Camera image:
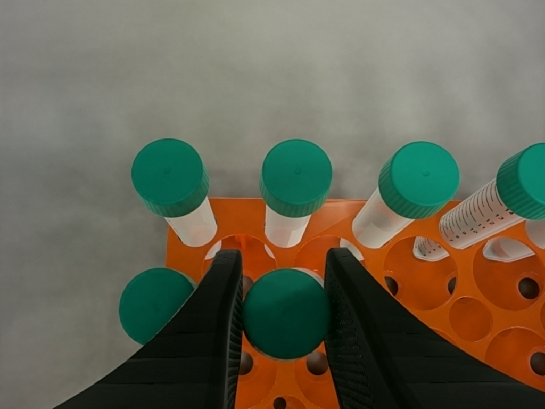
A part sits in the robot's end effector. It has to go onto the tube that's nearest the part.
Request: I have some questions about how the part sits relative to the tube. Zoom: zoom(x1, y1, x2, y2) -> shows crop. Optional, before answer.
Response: zoom(210, 219, 400, 409)
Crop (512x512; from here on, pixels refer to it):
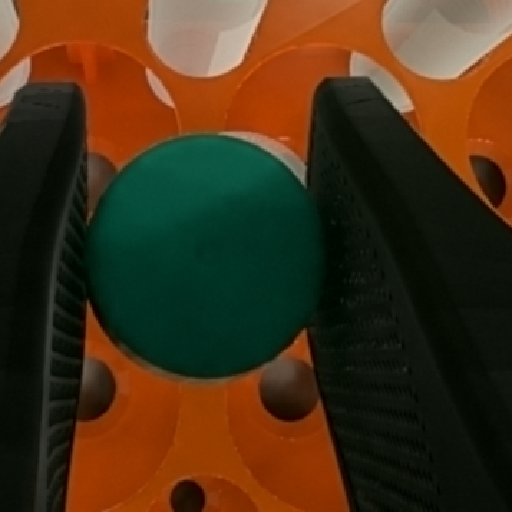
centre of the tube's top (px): x=238, y=216
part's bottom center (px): x=200, y=260
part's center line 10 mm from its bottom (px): x=206, y=252
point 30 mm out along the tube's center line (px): x=272, y=176
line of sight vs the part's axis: 5 degrees
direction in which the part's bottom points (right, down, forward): [-0.02, 0.29, 0.96]
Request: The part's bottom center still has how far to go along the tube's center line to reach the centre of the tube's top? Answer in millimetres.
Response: Unclear when looking along the axis: roughly 0 to 12 mm. A look from the side would help.
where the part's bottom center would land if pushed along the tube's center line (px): x=197, y=264
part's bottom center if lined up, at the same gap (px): x=243, y=210
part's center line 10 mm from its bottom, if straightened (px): x=207, y=252
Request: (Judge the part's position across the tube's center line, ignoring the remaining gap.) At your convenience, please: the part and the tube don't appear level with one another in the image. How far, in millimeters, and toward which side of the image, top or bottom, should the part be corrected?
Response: Toward the top, 4 mm
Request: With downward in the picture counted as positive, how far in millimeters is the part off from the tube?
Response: +4 mm
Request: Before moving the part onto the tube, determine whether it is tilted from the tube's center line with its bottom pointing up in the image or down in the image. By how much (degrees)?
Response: 0 degrees
